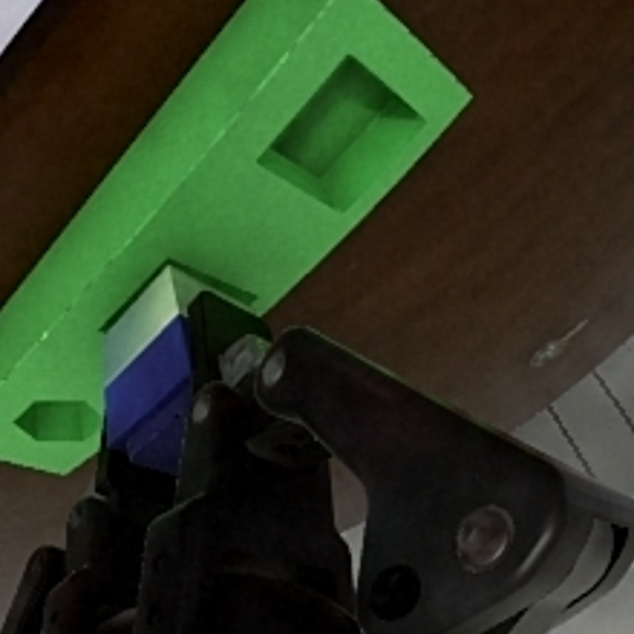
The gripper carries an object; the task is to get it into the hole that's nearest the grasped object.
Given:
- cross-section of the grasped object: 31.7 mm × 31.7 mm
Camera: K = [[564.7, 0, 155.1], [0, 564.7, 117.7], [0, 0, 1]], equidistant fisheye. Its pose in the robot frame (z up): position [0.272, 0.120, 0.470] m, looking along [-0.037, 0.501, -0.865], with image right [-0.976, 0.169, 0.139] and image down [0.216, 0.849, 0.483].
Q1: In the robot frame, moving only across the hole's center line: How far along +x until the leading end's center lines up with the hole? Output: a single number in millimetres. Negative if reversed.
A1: -0.6
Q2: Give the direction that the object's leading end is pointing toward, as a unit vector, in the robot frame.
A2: [-0.01, 0.14, -0.99]
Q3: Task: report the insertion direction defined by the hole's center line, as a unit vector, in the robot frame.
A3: [0.00, 0.00, -1.00]
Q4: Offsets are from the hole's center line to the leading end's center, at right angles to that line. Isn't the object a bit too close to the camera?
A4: Yes
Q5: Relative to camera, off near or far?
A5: Near
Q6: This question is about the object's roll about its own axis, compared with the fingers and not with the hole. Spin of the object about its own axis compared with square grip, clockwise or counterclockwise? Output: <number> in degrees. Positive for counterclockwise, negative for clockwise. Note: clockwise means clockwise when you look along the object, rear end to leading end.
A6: -2
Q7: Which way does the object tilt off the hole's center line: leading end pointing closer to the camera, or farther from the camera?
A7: farther
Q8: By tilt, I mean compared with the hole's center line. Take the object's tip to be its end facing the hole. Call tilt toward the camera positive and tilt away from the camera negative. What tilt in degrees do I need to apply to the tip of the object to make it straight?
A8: +8°
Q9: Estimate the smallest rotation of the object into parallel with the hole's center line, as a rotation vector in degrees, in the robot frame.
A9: [-8, -1, 0]
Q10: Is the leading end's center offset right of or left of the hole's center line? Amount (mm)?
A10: left, 0.6 mm
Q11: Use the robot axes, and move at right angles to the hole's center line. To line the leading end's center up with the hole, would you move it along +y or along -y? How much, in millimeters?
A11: +y, 2.2 mm
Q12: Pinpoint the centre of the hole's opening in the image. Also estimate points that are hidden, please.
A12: (178,315)
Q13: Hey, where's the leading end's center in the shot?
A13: (179,324)
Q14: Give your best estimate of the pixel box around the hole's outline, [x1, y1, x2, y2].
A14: [97, 257, 259, 361]
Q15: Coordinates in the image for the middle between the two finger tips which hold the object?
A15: (184,356)
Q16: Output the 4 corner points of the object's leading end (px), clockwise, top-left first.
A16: (168,263), (256,309), (188,375), (101,337)
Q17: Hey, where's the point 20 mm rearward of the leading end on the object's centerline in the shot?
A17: (189,375)
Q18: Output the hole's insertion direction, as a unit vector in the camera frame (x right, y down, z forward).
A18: [-0.14, -0.48, 0.86]
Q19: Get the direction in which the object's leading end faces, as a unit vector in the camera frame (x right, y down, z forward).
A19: [-0.10, -0.36, 0.93]
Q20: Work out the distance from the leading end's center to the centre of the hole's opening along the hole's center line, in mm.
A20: 5.4 mm
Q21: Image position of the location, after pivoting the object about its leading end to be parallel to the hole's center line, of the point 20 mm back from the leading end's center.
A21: (192,381)
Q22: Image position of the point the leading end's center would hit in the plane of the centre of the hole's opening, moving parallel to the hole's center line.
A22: (175,310)
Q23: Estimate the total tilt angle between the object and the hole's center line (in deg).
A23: 8°
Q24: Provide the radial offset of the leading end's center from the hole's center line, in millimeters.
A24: 2.3 mm
